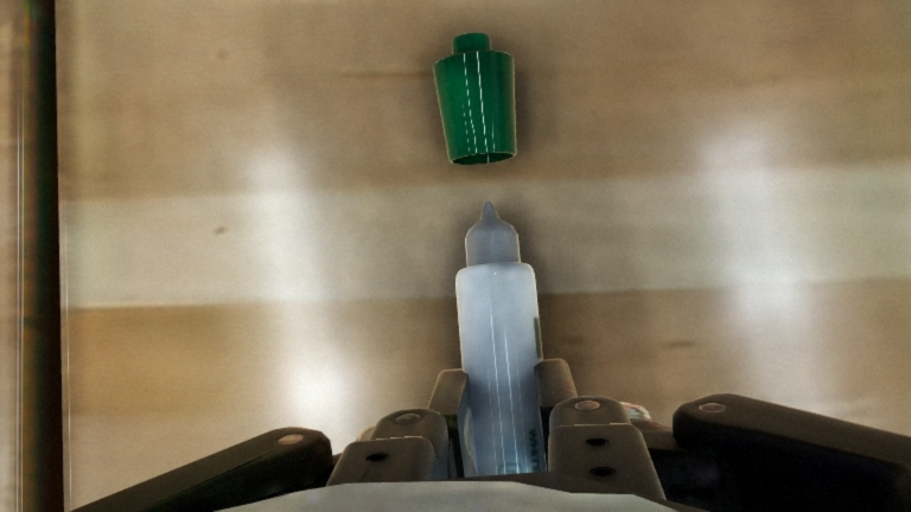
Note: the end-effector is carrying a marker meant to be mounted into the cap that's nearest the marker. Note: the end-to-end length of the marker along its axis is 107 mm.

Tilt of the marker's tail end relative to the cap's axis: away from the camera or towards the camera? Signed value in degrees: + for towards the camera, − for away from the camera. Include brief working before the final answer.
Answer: If it were straight, the marker would be seen about 84° from end-on
It's seen about 77° from end-on
Its tail end leans 84 - 77 = 7° towards the camera, so its leading end points away from the camera
Answer: 7
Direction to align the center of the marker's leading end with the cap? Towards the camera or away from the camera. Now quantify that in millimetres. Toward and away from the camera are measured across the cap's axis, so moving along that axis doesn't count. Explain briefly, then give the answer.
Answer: Leading end at (488, 201), cap at (482, 158)
Gap along the axis ≈ 9.6 mm
Pushed straight in, it lands at (483, 159)
Its miss has a component of 1.2 px away from the camera
Scale that way ≈ 0.72 px/mm
Offset = 1.2 / 0.72 = 1.7 mm
Answer: Towards, 1.7 mm
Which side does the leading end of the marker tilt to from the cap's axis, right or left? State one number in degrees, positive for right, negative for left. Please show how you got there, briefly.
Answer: Leading end at (488, 201)
50 mm back along its center line: (508, 428)
If it were straight, that would be at (510, 424)
The difference has a component of 3.0 px left
At about 4.58 px/mm, that's 3.0 / 4.58 = 0.7 mm
Its tail end leans asin(0.7 / 50) = 1° that way, so its leading end points right
Answer: 1
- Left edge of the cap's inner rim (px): (452, 161)
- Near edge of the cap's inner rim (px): (482, 153)
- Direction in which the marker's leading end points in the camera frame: [-0.08, -0.98, 0.16]
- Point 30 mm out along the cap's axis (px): (496, 292)
